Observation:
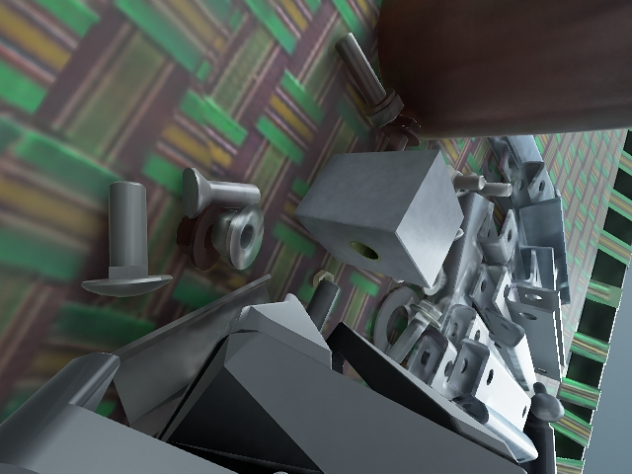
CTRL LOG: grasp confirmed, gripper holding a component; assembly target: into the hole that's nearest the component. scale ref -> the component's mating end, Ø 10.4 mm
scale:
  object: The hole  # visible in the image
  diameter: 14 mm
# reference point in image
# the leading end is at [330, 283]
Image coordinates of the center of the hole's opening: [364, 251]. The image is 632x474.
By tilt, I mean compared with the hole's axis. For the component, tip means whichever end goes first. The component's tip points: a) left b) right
a
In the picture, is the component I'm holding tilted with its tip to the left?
Yes
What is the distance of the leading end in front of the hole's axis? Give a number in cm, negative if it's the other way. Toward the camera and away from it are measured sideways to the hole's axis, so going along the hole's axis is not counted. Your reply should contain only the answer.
-0.20
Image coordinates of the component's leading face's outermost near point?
[332, 280]
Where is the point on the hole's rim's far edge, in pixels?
[362, 255]
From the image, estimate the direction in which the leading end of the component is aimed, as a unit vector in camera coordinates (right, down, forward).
[0.42, -0.82, 0.39]
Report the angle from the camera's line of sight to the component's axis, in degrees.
74
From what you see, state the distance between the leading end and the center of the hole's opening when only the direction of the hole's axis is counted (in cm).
2.12
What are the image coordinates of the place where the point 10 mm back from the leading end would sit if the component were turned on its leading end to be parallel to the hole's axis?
[319, 302]
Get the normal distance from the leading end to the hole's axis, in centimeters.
0.64
